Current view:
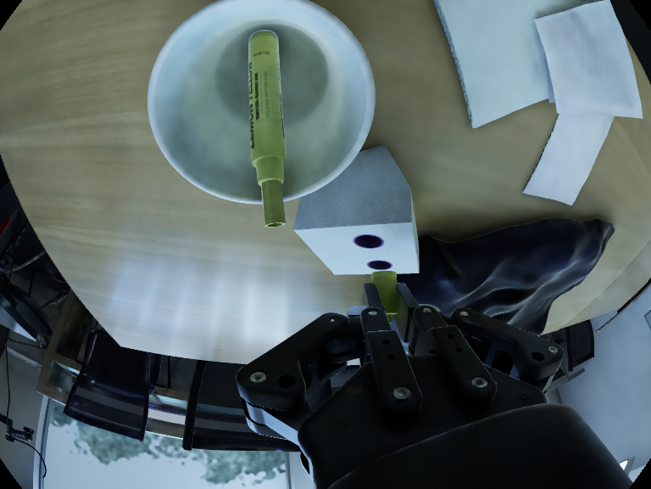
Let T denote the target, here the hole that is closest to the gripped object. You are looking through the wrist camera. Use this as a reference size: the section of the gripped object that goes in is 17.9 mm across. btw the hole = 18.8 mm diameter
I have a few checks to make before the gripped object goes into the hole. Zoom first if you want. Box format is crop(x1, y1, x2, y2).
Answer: crop(330, 210, 460, 340)
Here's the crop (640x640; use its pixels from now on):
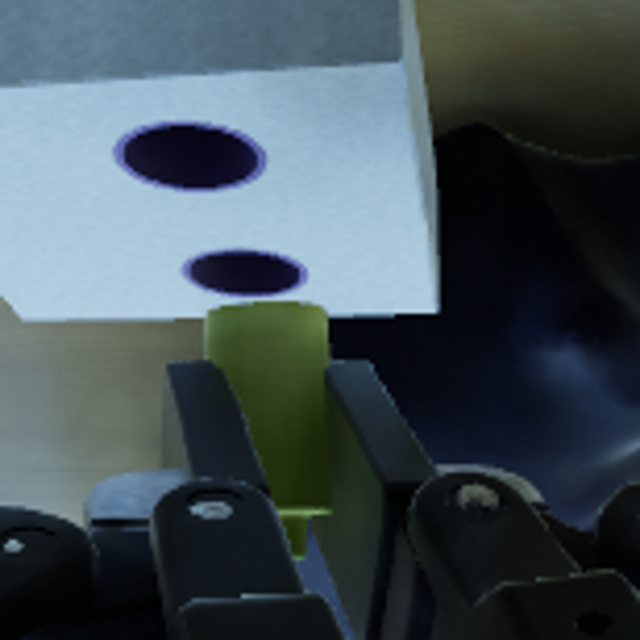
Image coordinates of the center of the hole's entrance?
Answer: (190, 158)
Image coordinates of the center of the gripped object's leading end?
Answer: (266, 311)
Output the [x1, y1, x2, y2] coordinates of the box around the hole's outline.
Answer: [122, 125, 257, 188]
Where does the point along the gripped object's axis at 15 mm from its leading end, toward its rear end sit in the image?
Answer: (268, 427)
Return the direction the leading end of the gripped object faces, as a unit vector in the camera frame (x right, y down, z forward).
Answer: [0.02, -0.96, 0.28]
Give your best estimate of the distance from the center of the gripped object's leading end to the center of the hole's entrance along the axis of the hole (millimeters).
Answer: 22.1
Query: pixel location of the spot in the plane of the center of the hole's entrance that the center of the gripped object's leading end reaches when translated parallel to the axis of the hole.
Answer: (273, 159)
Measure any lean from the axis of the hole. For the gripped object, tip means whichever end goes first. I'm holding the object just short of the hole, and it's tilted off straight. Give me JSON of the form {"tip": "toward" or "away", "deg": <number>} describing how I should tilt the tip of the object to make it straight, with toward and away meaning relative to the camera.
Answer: {"tip": "away", "deg": 10}
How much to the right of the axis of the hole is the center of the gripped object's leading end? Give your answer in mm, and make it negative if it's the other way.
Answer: +11.4
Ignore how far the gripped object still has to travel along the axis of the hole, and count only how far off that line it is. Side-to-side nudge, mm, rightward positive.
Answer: -11.4 mm
